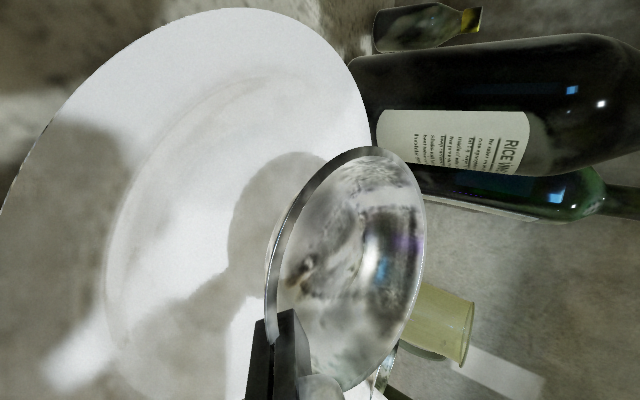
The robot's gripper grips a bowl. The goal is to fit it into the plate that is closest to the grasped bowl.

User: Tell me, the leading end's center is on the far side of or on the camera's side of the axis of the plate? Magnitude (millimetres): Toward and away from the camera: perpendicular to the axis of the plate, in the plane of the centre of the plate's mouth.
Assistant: 1 mm to the far side

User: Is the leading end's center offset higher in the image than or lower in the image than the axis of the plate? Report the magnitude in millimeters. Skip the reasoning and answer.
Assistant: 0 mm

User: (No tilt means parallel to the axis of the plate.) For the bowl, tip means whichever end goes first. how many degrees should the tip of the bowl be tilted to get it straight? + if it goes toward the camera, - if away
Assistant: +18°
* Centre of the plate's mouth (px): [298, 241]
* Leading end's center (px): [327, 251]
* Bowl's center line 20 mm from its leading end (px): [354, 261]
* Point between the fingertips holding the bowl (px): [283, 329]
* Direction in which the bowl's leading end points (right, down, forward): [-0.66, -0.09, 0.75]
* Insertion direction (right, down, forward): [-0.83, -0.21, 0.52]
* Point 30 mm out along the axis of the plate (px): [341, 257]
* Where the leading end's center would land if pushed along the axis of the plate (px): [299, 241]
